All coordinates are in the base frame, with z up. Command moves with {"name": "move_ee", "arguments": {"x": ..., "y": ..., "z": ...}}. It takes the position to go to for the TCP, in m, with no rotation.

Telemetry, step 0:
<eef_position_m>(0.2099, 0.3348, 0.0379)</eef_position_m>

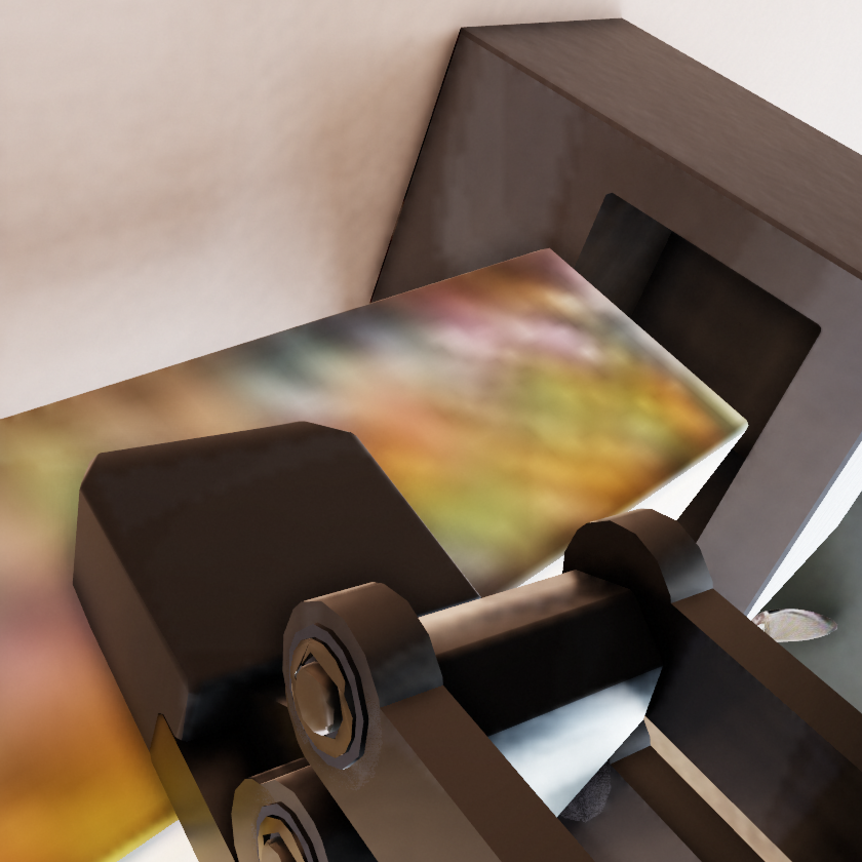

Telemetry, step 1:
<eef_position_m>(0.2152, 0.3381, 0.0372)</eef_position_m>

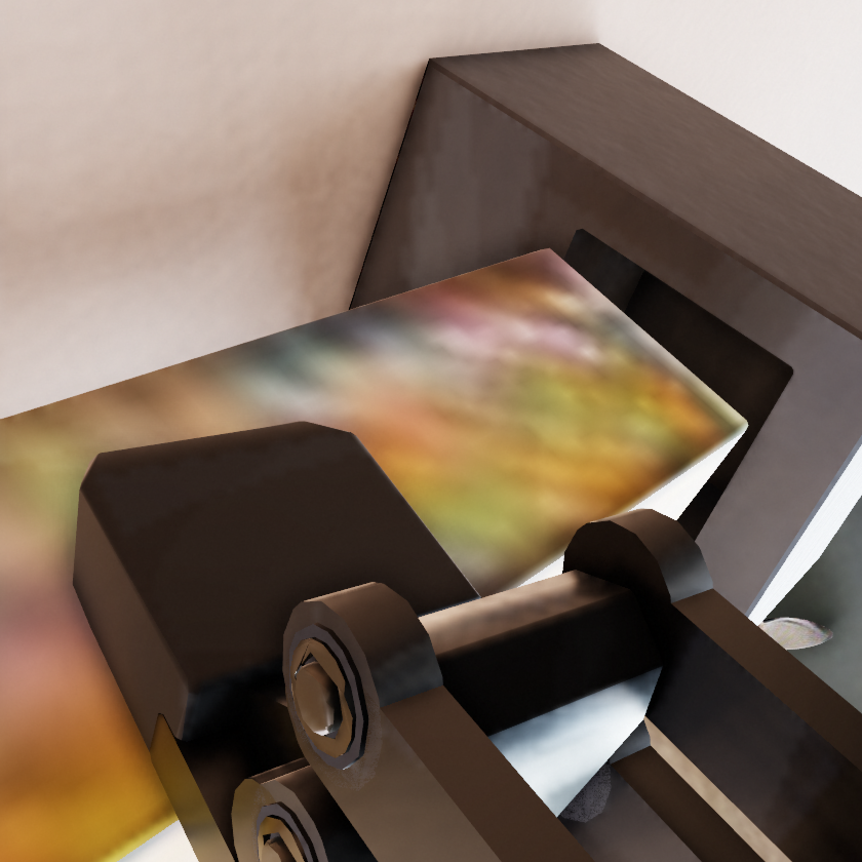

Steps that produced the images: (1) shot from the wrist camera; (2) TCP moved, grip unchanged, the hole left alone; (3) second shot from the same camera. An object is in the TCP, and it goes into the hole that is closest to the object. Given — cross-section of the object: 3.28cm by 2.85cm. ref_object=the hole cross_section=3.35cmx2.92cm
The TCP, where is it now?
(0.2152, 0.3381, 0.0372)
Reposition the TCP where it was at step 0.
{"name": "move_ee", "arguments": {"x": 0.2099, "y": 0.3348, "z": 0.0379}}
